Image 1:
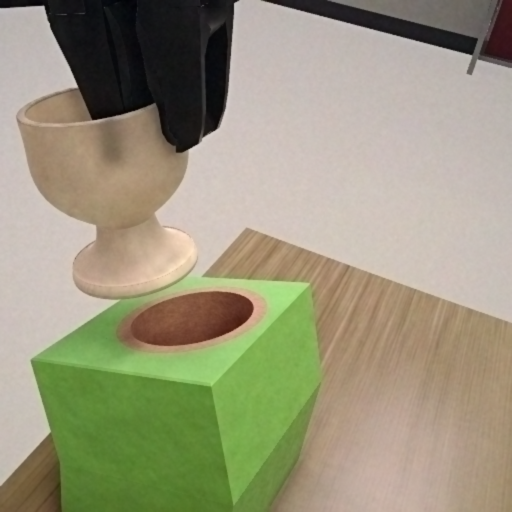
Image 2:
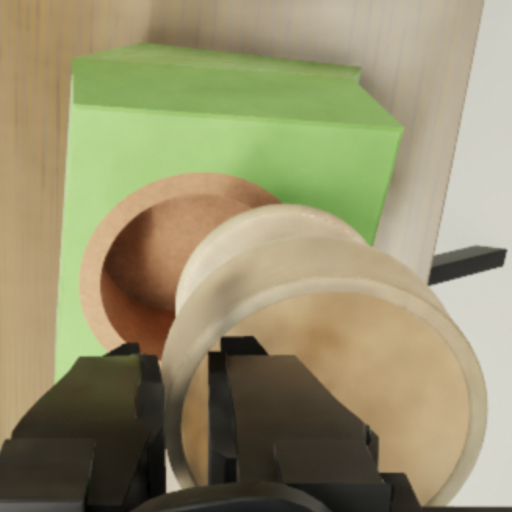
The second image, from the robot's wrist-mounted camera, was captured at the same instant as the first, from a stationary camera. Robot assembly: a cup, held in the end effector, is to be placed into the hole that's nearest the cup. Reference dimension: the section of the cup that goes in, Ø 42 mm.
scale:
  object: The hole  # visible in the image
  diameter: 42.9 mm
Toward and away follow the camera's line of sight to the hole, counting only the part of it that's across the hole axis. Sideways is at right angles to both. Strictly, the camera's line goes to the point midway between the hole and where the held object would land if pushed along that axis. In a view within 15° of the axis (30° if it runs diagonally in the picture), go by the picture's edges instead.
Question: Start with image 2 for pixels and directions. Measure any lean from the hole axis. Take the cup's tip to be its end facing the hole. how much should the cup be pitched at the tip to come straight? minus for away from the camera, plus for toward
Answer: +10°
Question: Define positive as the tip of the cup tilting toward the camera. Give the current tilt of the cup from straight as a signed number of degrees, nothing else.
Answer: -10
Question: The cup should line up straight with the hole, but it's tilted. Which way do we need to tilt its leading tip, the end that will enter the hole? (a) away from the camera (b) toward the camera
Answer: b
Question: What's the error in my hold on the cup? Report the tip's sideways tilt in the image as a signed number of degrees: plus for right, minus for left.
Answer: 2°
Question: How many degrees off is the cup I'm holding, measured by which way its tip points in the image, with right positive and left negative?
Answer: 2°
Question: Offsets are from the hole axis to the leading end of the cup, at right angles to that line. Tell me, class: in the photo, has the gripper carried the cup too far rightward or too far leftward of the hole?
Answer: It has carried it too far rightward.
